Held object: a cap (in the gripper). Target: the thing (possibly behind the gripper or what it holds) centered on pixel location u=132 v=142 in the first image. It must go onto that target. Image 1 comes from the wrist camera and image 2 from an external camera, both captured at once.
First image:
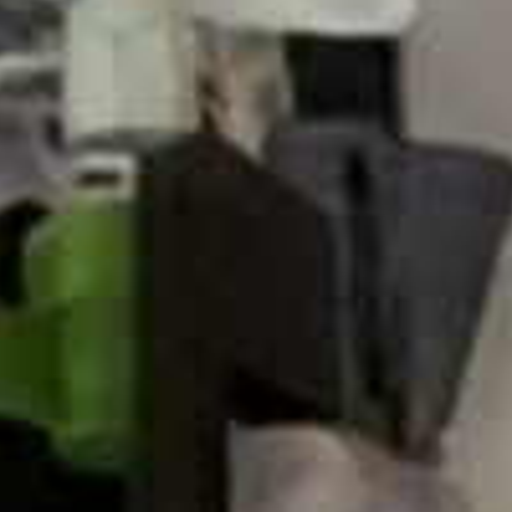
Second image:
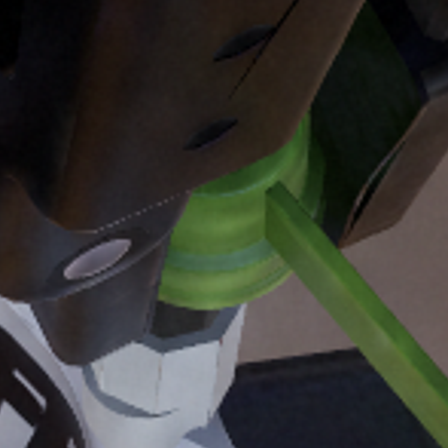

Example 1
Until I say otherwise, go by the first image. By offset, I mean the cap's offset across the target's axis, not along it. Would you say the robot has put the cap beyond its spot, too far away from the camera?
Yes

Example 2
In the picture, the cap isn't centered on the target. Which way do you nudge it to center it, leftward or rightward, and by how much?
Rightward, 1.6 mm

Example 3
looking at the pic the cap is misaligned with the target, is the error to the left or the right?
to the left

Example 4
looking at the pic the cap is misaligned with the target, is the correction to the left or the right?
to the right

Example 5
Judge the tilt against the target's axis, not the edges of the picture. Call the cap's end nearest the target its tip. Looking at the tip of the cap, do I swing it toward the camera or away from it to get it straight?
Toward

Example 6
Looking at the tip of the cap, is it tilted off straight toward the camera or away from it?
Away
